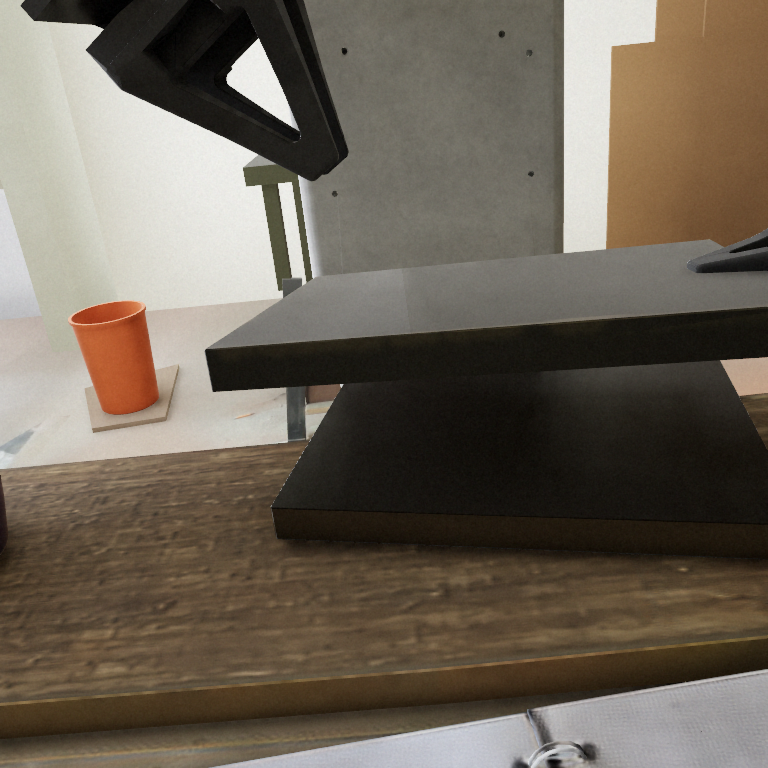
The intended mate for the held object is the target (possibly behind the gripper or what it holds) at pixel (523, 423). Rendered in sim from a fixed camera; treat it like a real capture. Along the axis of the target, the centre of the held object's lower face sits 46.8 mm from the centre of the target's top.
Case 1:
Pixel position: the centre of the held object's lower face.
[499, 322]
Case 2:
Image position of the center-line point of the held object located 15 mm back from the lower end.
[497, 288]
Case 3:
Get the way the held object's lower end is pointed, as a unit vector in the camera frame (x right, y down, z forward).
[0.12, 0.95, 0.29]
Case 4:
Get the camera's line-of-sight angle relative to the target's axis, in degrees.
62°
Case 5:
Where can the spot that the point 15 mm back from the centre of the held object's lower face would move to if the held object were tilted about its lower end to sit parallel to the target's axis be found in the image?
[498, 288]
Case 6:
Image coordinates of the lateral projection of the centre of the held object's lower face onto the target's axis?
[521, 325]
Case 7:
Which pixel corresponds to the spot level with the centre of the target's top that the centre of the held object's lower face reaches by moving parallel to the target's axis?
[503, 419]
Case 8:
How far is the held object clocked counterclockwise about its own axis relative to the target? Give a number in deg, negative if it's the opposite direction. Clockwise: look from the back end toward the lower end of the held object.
2
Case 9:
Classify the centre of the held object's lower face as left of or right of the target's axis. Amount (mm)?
Left, 9 mm
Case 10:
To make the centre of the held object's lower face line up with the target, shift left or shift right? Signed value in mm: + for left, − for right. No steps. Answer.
-9
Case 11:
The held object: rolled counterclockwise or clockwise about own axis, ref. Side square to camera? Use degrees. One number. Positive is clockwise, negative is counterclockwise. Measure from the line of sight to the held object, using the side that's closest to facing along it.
3
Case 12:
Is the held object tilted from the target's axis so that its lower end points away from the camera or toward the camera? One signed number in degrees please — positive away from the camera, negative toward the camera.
-7
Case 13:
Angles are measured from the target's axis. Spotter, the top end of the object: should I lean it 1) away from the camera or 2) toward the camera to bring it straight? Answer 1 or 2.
2
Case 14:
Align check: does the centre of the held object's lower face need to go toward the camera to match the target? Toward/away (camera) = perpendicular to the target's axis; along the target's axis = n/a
Yes
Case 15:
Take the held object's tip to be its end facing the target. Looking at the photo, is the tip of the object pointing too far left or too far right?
It's pointing too far right.
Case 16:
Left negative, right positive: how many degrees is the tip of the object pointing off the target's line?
2°
